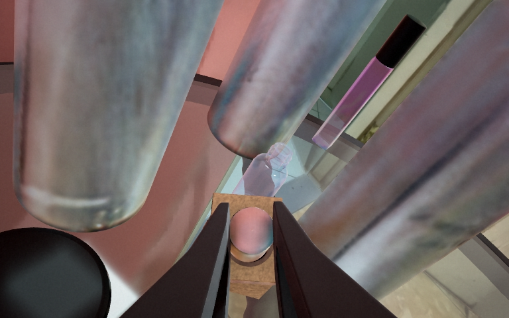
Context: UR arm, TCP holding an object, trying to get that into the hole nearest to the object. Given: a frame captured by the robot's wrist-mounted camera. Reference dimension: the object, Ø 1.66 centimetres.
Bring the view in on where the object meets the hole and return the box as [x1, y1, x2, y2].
[180, 190, 290, 300]
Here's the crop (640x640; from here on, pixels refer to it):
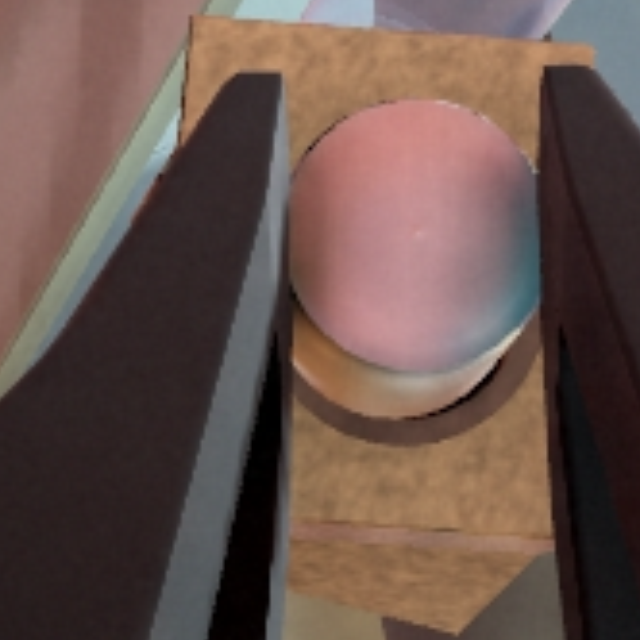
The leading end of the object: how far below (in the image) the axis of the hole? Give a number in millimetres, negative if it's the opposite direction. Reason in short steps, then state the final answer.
Leading end at [393, 295], hole at [403, 294]
Gap along the axis ≈ 17.8 mm
Pushed straight in, it lands at [384, 329]
Its miss has a component of 34.5 px down in the image
Scale that way ≈ 13.14 px/mm
Offset = 34.5 / 13.14 = 2.6 mm
Answer: 2.6
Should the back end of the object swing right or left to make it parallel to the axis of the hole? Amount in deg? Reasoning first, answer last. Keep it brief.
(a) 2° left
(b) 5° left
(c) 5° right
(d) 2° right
Leading end at [393, 295]
20 mm back along its center line: [415, 238]
If it were straight, that would be at [406, 245]
The difference has a component of 9.3 px right
At about 16.54 px/mm, that's 9.3 / 16.54 = 0.6 mm
Its back end leans asin(0.6 / 20) = 2° that way, so its leading end points left
Answer: a
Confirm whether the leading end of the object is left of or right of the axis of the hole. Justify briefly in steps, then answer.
Leading end at [393, 295], hole at [403, 294]
Gap along the axis ≈ 17.8 mm
Pushed straight in, it lands at [384, 329]
Its miss has a component of 19.0 px left
Scale that way ≈ 12.9 px/mm
Offset = 19.0 / 12.9 = 1.5 mm
Answer: Left
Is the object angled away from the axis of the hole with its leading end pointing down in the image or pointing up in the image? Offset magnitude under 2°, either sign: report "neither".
neither
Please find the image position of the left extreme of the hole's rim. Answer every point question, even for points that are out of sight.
[282, 293]
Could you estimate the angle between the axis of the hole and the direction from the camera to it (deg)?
9
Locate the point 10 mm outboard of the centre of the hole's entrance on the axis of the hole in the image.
[409, 274]
